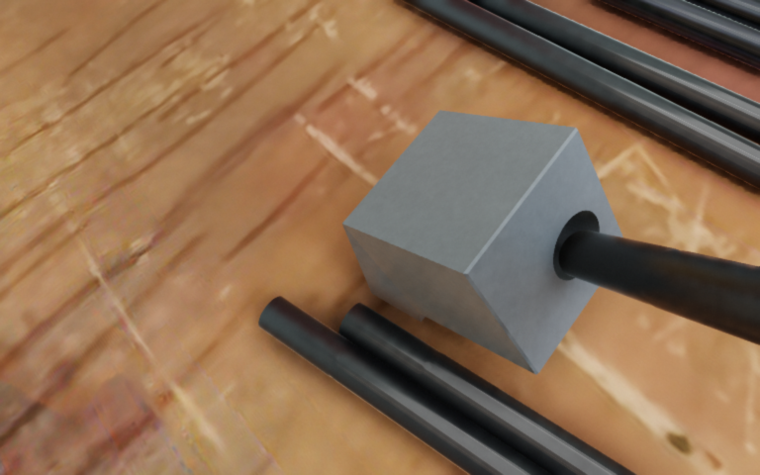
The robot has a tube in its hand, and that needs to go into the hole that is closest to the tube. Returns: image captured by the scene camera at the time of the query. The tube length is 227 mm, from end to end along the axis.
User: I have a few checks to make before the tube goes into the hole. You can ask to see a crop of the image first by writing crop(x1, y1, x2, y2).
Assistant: crop(490, 120, 740, 370)
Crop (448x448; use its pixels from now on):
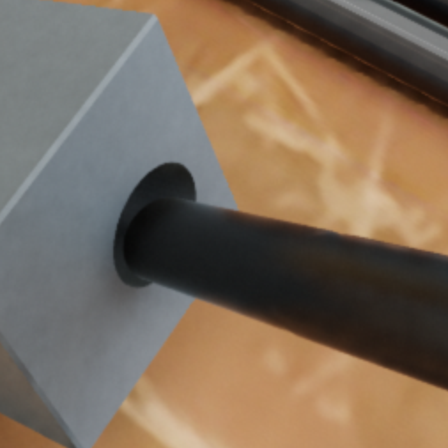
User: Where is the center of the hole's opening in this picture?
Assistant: (156, 225)
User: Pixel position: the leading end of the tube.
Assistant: (162, 239)
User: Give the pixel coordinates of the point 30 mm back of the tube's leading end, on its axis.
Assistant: (332, 287)
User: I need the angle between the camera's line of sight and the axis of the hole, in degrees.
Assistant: 58°
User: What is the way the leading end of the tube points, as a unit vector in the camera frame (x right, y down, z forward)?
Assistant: [-0.24, -0.14, 0.96]
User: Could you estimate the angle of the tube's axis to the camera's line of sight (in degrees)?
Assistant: 34°
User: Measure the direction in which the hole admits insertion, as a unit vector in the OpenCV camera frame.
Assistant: [-0.60, -0.25, 0.76]
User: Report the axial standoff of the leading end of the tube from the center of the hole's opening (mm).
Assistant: 2 mm
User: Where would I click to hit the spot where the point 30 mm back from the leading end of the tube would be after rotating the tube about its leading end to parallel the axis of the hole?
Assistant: (406, 315)
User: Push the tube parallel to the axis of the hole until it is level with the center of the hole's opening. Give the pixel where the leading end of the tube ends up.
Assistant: (147, 234)
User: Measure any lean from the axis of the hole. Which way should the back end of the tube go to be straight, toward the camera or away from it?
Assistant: Away from the camera, by 25°.
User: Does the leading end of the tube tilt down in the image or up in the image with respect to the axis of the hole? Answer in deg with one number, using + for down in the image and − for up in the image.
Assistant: 1
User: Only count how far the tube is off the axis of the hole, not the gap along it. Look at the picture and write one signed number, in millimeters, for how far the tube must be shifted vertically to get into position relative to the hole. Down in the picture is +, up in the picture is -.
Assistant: -1 mm
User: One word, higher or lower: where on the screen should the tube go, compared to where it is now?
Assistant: higher
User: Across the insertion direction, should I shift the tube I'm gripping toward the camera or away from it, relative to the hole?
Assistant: I should shift it away from the camera.
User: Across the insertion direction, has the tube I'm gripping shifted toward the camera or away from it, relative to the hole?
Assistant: It has shifted toward the camera.
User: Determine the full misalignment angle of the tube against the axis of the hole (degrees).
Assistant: 25°
